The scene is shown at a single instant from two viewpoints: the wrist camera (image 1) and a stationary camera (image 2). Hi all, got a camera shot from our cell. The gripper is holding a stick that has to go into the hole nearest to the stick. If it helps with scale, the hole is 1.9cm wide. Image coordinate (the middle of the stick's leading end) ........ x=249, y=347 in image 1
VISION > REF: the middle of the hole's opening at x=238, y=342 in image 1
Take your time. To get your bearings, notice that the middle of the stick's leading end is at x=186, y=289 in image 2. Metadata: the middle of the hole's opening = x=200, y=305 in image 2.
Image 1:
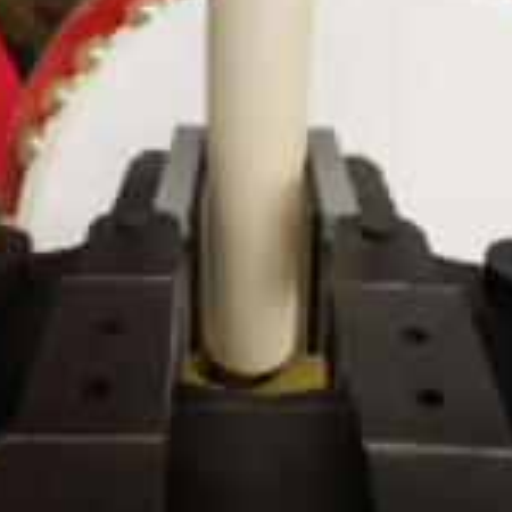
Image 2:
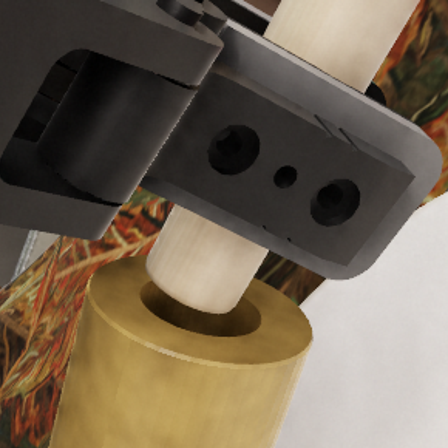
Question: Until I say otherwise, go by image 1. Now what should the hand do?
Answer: Tilt the stick's back end 13° nearer to the camera, pivoting on its leading end. Move the stick 2 mm to the left and 4 mm further from the camera. Then push it straight in.
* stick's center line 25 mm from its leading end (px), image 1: x=253, y=222
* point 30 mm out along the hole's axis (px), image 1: x=237, y=221
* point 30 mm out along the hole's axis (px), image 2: x=257, y=114
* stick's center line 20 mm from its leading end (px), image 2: x=253, y=170
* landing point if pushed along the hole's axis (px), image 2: x=180, y=309
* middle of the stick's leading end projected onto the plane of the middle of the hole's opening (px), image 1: x=249, y=359
